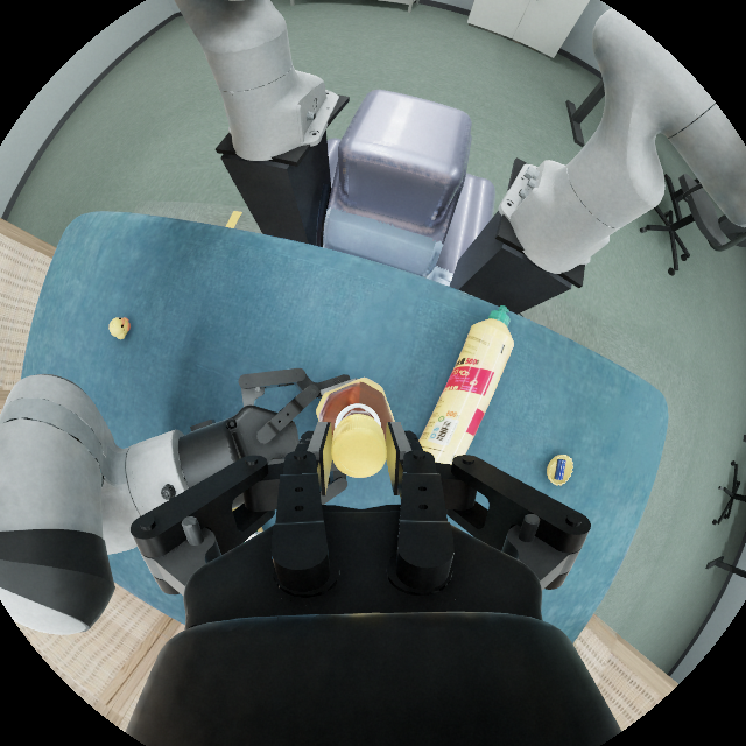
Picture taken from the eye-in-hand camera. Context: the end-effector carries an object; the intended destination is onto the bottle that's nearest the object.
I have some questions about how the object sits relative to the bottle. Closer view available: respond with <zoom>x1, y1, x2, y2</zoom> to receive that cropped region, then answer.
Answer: <zoom>280, 370, 400, 490</zoom>
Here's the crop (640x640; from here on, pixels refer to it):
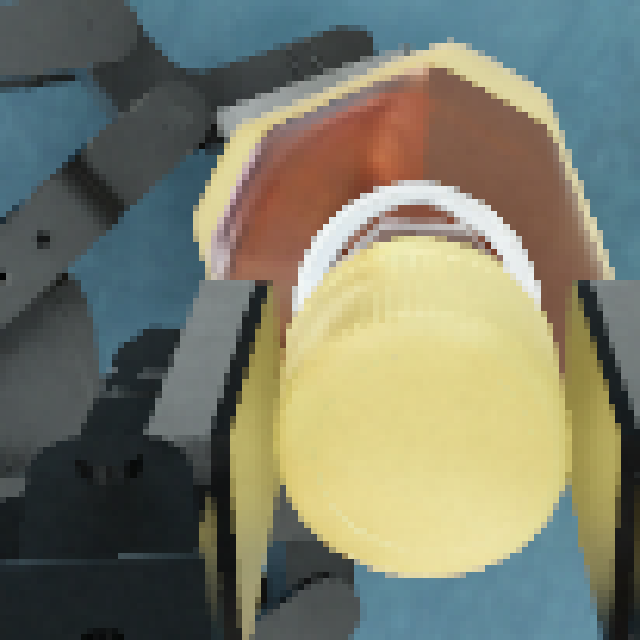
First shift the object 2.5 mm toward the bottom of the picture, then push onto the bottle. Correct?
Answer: Not yet. That move goes the wrong way. Swing the object's rear end 15° toward the top of the picture, pivoting on its leading end. Shift the object 2.5 mm toward the top of the picture. Then push it straight on.
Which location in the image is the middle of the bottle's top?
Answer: (421, 335)
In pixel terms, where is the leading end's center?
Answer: (425, 367)
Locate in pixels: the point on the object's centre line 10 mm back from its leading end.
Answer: (427, 409)
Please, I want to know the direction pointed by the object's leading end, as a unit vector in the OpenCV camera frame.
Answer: [-0.06, -0.21, 0.97]
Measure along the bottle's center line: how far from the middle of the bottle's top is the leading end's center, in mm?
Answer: Can't tell exactly when looking along the axis: roughly 0 to 18 mm. A side view would help.
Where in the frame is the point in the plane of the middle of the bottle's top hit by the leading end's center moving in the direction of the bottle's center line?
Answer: (424, 357)
